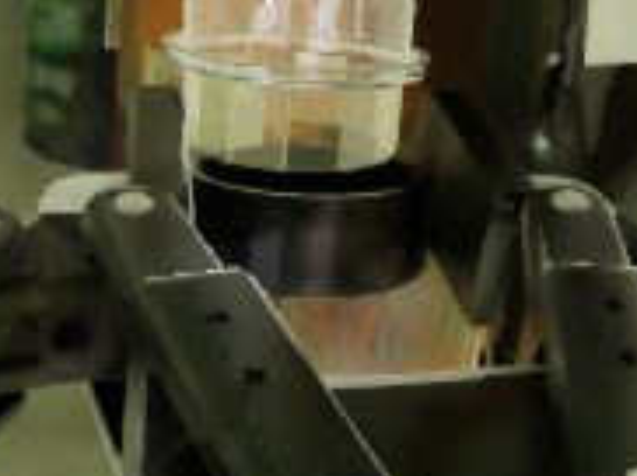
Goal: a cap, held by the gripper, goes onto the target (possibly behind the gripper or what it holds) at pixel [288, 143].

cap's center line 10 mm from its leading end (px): (304, 228)
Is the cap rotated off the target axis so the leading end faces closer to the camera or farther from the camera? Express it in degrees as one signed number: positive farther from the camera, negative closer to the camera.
3
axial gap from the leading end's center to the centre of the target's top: 0.004 m
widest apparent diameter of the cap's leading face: 246 px
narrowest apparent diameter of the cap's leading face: 54 px
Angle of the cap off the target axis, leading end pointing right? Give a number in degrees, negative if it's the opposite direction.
-3
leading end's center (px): (307, 166)
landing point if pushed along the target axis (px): (309, 144)
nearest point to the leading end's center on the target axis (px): (286, 165)
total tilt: 4°
